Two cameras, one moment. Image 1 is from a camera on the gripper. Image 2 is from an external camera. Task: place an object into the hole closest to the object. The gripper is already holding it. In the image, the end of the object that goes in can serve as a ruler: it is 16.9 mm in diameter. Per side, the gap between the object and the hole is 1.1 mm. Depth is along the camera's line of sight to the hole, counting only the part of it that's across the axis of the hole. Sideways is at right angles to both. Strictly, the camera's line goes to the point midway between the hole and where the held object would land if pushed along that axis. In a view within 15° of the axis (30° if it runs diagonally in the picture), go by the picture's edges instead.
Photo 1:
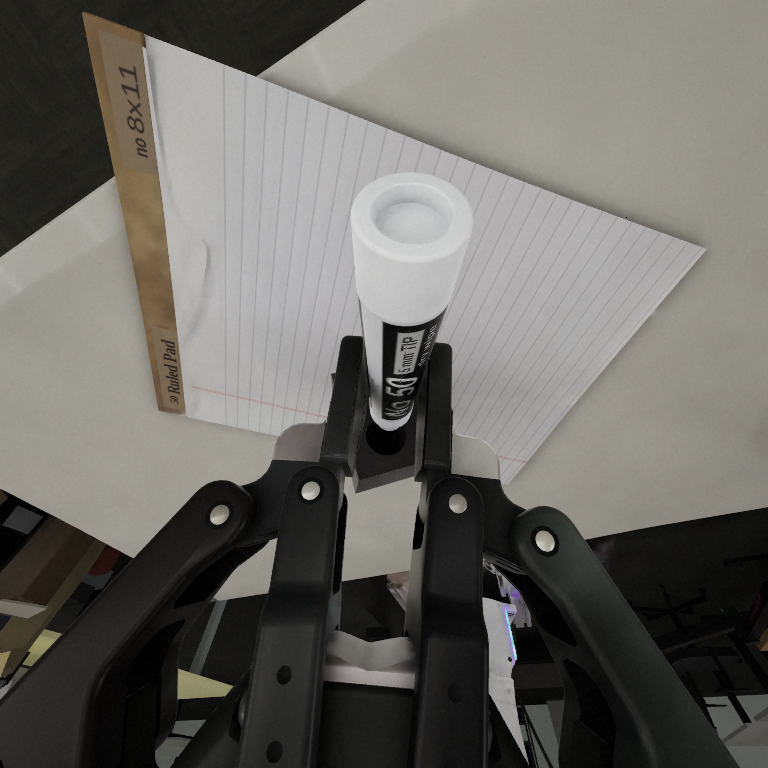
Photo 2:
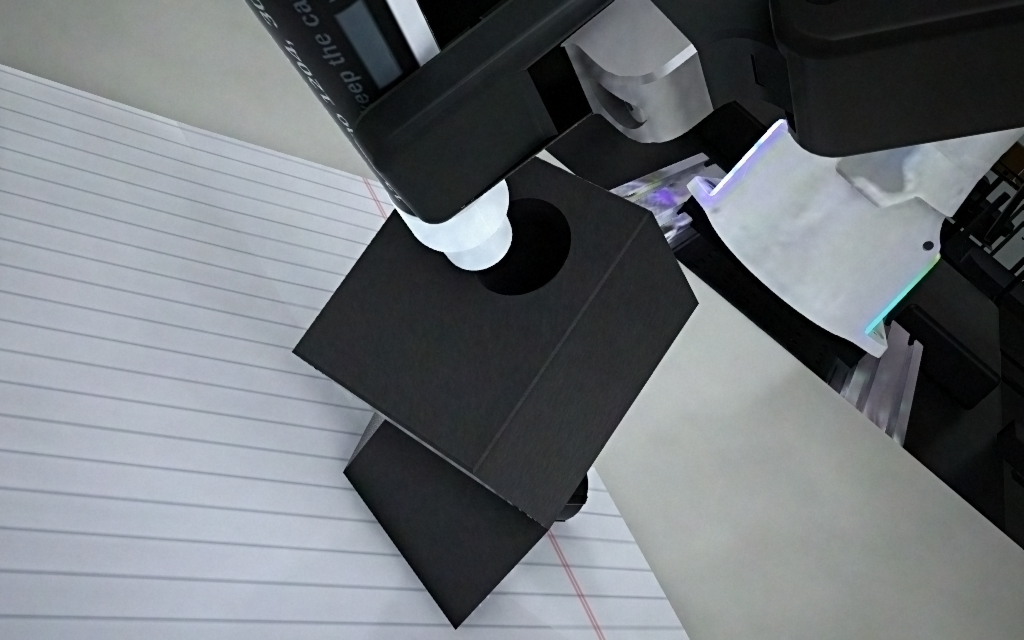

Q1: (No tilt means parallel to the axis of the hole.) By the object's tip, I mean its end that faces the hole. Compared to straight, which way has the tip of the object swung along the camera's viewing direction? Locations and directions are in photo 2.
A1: Away from the camera

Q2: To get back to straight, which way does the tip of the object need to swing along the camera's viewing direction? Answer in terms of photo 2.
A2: Toward the camera

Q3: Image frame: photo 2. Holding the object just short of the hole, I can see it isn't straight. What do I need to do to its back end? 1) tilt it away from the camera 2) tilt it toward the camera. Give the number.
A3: 1

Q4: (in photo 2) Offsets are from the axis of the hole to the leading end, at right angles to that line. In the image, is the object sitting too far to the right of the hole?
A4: No

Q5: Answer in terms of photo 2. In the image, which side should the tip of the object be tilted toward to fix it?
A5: Right

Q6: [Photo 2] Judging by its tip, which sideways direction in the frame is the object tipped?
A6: Left

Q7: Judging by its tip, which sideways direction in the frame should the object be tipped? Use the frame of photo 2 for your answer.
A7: Right
